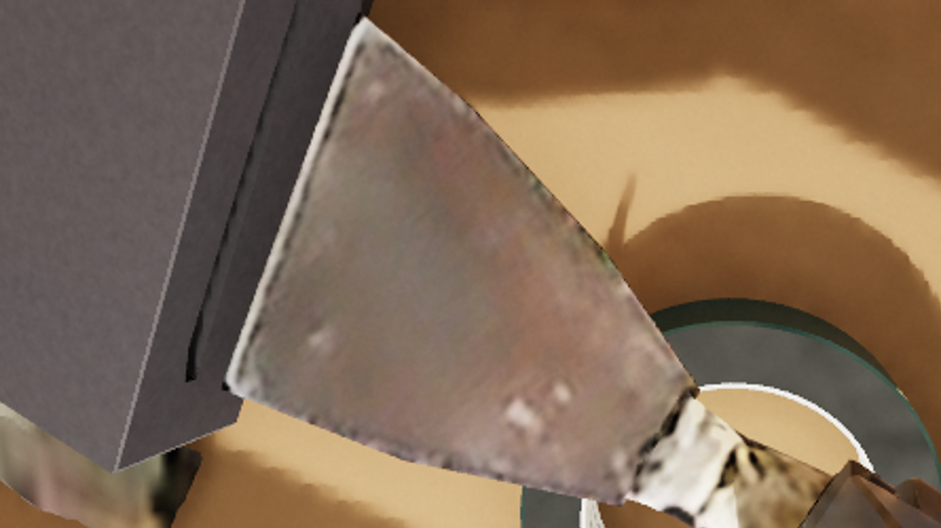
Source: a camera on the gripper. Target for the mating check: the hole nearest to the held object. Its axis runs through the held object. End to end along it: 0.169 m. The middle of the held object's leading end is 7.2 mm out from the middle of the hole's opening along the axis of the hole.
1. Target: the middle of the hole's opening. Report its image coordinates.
[241, 195]

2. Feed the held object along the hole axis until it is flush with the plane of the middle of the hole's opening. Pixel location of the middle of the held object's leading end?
[250, 195]

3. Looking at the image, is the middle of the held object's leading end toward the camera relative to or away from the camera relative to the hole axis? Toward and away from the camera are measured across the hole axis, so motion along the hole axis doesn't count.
away

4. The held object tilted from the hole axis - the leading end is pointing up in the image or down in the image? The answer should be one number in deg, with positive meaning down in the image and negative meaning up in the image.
0

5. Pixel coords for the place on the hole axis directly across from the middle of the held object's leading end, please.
[275, 215]

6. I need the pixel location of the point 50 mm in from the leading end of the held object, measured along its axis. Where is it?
[528, 359]

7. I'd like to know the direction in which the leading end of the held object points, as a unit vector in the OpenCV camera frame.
[-0.86, -0.51, 0.03]

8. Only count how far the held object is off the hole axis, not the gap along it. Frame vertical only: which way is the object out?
Toward the top

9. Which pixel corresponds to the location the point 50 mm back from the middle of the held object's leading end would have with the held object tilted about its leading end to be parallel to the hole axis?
[524, 355]
